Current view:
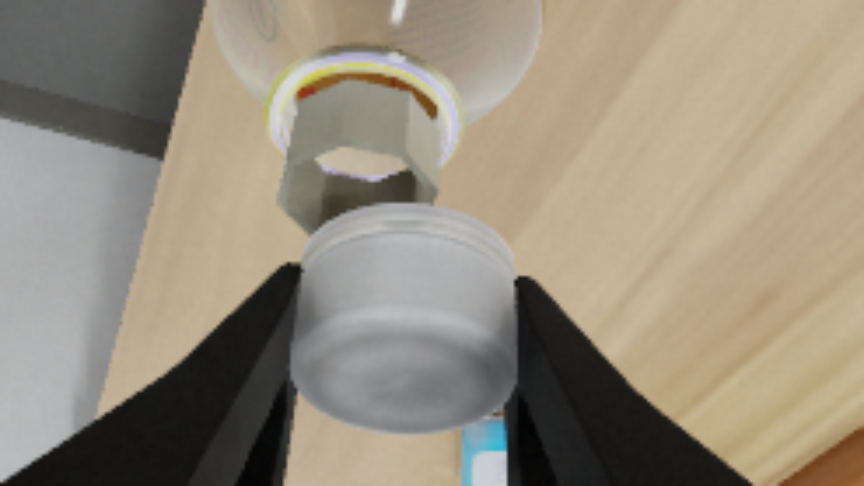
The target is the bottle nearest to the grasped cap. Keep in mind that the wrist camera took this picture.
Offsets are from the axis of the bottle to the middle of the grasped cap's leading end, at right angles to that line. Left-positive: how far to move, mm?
8.1 mm

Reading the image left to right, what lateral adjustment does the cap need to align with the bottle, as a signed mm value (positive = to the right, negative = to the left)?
-8.1 mm

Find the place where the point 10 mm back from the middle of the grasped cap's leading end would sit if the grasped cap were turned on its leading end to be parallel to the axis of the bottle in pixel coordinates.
(405, 338)

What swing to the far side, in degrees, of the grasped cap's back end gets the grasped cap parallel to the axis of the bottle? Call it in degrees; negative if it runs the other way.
-1

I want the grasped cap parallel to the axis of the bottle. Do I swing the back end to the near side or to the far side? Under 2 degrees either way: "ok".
ok

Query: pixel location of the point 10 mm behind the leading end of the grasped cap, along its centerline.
(405, 339)

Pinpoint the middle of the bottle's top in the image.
(356, 197)

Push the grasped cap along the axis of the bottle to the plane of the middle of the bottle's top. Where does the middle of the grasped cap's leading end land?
(410, 219)

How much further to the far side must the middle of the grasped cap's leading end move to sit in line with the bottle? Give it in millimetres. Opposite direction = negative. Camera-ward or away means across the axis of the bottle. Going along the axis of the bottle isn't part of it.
-4.2

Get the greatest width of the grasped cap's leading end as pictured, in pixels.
216 px

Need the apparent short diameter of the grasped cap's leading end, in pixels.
129 px

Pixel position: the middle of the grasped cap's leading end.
(408, 272)
